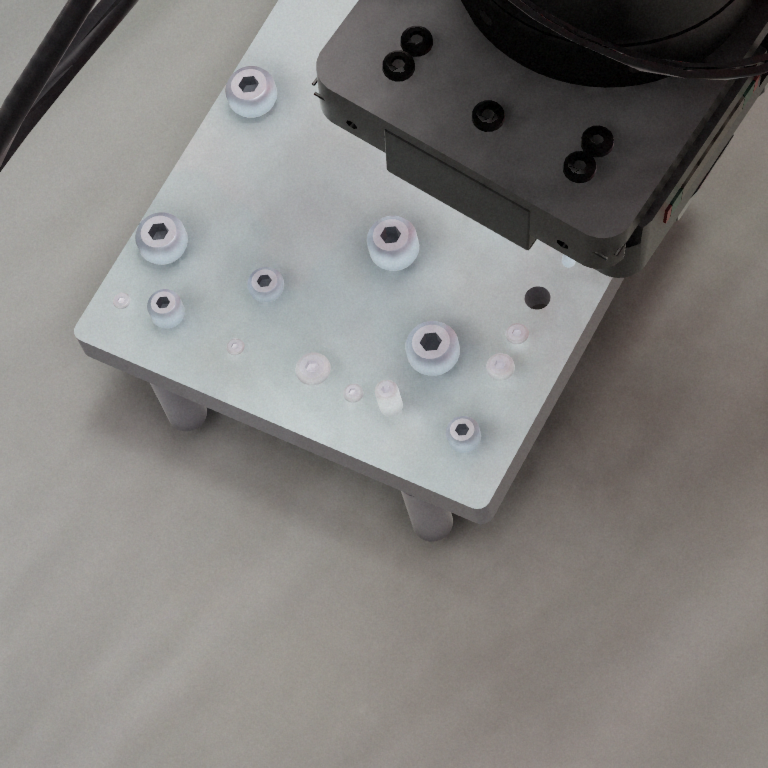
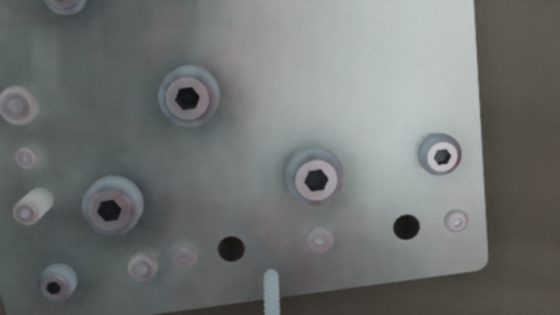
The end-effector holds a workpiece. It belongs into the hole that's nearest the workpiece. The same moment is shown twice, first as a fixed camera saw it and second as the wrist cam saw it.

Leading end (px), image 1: (568, 262)
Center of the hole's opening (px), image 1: (537, 297)
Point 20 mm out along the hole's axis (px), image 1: (530, 257)
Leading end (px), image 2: (271, 274)
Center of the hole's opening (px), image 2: (231, 249)
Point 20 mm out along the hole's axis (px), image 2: (226, 289)
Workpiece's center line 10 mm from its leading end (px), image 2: (271, 304)
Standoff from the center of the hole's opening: 0.7 cm
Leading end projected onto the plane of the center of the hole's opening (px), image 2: (270, 261)
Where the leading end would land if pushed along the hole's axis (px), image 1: (570, 275)
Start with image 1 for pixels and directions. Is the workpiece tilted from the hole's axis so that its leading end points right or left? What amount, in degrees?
Hard to tell from this view: probably between 18.0 degrees left and 14.0 degrees right. A closer look or another angle would help.
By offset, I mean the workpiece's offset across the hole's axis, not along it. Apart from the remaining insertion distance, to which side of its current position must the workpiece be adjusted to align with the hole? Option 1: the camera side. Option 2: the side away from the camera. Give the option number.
1
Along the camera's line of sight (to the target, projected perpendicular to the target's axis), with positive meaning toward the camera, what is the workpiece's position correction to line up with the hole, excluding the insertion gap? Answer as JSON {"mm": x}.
{"mm": 4}
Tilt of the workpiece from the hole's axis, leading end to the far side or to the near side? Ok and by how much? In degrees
Hard to tell from this view: somewhere between 4.0 degrees to the near side and 31.0 degrees to the far side. I'd look again from closer, or from another side.
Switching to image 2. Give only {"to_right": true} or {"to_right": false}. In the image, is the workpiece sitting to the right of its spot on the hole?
{"to_right": true}
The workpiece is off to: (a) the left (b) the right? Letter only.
b
